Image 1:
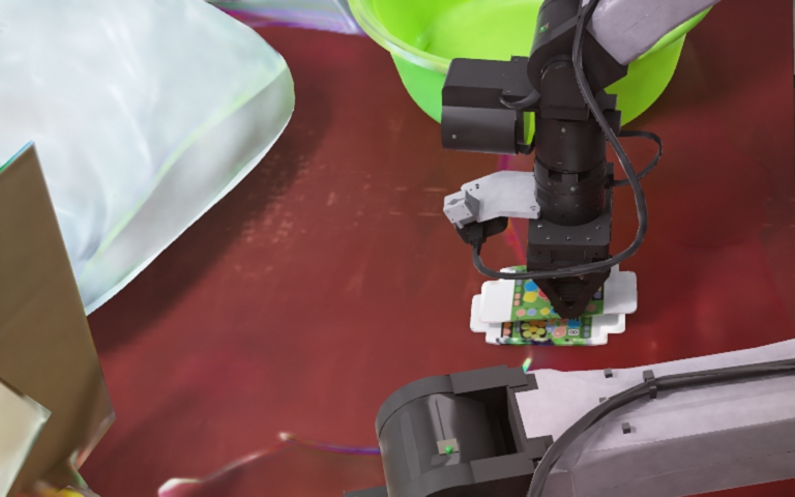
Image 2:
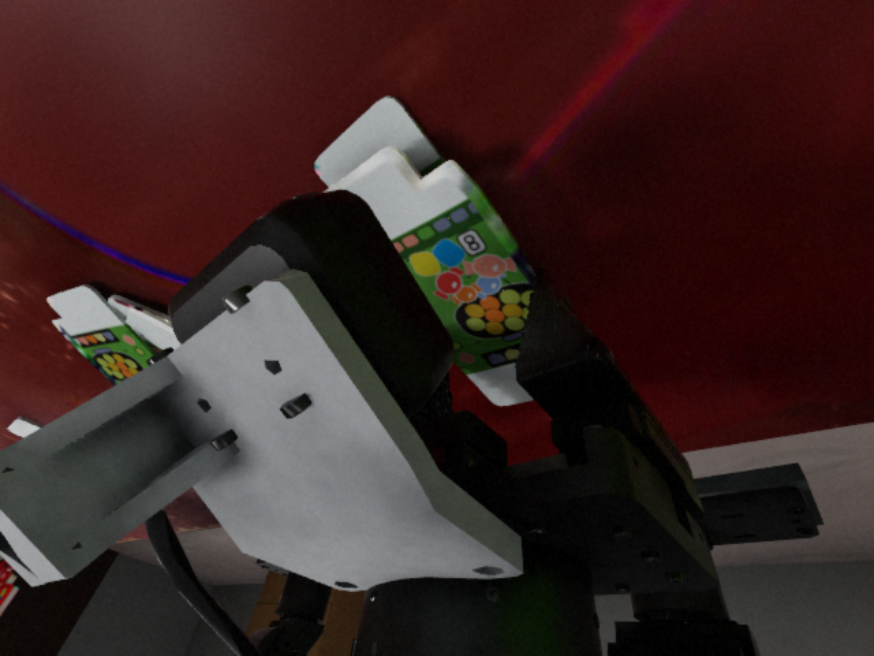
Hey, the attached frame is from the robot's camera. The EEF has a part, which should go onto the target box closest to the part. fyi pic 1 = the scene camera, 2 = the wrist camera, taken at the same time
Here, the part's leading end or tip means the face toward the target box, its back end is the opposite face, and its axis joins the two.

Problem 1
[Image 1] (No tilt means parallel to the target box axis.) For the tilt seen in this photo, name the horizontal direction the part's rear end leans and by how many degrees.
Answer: Left, 6°
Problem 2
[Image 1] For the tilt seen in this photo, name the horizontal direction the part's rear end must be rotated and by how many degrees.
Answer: Right, 6°
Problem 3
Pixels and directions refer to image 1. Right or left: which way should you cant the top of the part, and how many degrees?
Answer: Right, 6 degrees
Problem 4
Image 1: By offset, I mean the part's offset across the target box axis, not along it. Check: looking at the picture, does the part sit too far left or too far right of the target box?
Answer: Too far right
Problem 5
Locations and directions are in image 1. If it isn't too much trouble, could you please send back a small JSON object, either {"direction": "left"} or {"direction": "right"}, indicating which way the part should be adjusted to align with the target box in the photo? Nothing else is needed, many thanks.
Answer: {"direction": "left"}
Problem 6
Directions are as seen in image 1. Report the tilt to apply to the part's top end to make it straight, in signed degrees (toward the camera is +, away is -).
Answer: -5°
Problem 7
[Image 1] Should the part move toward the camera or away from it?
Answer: toward
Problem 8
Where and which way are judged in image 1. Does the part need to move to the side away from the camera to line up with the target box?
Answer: No
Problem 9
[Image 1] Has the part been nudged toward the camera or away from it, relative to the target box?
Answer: Away from it
